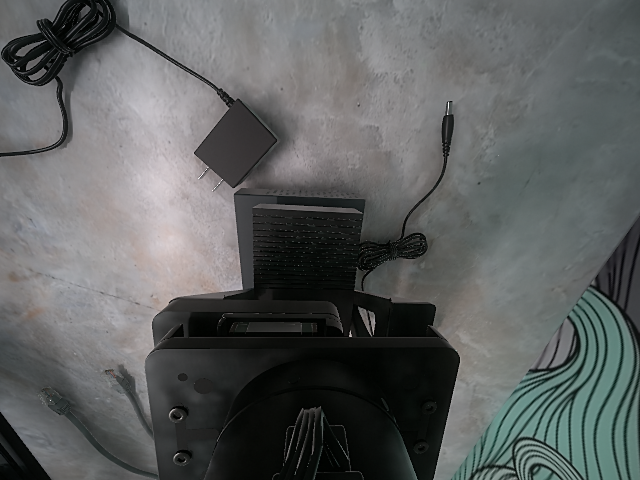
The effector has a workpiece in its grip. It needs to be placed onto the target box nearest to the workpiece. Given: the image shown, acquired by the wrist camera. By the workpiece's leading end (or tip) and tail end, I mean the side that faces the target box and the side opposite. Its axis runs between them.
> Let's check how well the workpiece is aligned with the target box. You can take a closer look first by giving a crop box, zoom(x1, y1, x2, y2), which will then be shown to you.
zoom(160, 80, 450, 370)
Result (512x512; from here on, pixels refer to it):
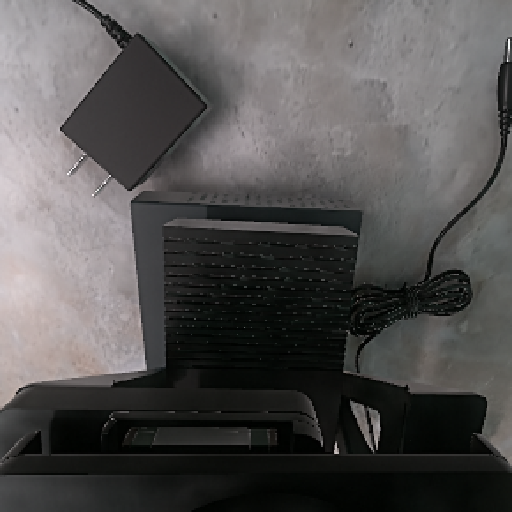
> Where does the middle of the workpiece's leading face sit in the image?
[253, 378]
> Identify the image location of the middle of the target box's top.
[245, 360]
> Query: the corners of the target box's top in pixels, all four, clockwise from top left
[128, 200], [364, 211], [326, 471], [155, 473]
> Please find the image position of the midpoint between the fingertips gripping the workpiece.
[253, 381]
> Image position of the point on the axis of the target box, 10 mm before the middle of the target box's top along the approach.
[245, 372]
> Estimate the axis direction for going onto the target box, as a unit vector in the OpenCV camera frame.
[-0.06, -0.40, 0.91]
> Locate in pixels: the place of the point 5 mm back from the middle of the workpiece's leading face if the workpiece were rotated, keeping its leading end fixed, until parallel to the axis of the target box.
[253, 385]
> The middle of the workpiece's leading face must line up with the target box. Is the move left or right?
left
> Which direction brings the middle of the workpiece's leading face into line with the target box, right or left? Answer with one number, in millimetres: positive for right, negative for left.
-4
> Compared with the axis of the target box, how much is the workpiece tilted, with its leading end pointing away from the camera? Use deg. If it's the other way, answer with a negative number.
+9
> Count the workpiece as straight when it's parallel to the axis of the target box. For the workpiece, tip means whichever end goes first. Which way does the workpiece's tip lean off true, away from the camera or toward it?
Away
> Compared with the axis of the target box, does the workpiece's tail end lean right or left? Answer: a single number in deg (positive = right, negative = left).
+1
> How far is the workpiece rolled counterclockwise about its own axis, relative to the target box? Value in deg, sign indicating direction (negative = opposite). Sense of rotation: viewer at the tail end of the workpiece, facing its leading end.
-1
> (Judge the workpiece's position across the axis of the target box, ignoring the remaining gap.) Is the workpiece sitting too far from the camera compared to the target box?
No
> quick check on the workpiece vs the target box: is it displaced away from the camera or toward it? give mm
toward the camera, 6 mm
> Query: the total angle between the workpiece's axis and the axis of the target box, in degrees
9°
